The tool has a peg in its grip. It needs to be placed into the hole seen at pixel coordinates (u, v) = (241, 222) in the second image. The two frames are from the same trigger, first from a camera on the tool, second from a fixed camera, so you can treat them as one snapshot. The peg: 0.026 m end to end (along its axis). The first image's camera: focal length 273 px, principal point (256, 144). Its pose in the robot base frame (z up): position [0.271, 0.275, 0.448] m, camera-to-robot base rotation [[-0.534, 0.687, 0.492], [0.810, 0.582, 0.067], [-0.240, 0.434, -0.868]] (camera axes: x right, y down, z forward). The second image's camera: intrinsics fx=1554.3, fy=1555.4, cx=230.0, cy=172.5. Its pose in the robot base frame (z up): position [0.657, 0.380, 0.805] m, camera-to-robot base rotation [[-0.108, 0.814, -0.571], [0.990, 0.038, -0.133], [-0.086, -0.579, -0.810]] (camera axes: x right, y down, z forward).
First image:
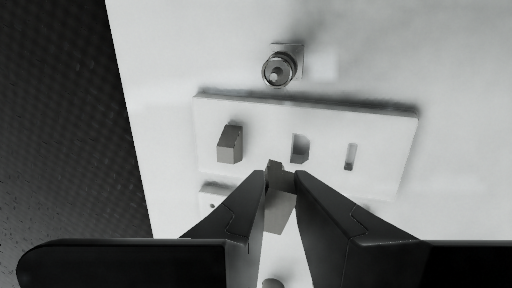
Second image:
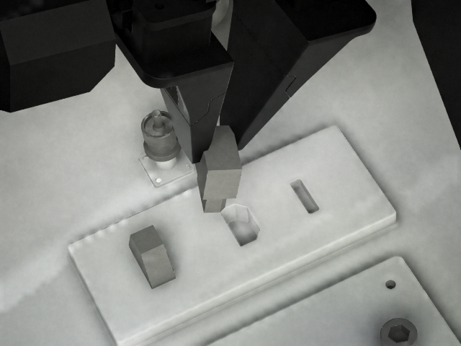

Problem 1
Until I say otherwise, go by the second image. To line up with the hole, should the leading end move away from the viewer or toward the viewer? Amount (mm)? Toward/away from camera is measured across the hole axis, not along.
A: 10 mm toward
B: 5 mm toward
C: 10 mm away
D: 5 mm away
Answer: D
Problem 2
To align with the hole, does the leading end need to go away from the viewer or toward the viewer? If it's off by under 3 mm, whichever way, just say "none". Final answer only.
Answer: Away
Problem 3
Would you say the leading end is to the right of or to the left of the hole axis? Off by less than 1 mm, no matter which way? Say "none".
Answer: Left
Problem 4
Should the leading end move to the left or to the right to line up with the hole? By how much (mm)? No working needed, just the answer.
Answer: Right, 10 mm
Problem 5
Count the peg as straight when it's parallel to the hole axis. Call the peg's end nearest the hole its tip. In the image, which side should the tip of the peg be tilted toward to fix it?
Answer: Right
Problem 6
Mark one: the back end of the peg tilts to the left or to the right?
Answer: right
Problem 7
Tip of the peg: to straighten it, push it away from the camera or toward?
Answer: Away
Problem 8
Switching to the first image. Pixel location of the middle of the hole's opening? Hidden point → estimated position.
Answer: (300, 149)
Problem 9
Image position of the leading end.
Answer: (271, 175)
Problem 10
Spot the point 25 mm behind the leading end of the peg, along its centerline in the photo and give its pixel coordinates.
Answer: (274, 211)
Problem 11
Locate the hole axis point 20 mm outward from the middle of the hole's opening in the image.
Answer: (296, 168)
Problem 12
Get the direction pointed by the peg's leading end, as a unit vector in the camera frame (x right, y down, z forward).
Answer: [0.00, -0.45, 0.89]
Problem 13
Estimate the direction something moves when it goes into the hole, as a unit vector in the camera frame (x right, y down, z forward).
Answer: [0.24, -0.43, 0.87]
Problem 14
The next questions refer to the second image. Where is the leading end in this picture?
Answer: (211, 195)
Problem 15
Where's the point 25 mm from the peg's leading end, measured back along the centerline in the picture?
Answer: (219, 149)
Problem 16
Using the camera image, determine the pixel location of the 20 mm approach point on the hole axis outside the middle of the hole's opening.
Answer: (237, 192)
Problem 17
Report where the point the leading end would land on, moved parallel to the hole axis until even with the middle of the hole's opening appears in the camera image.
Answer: (218, 236)
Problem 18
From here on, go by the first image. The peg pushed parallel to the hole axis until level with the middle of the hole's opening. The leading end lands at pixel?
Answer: (281, 149)
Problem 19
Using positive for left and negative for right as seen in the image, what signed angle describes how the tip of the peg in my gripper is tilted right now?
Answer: 13.8°
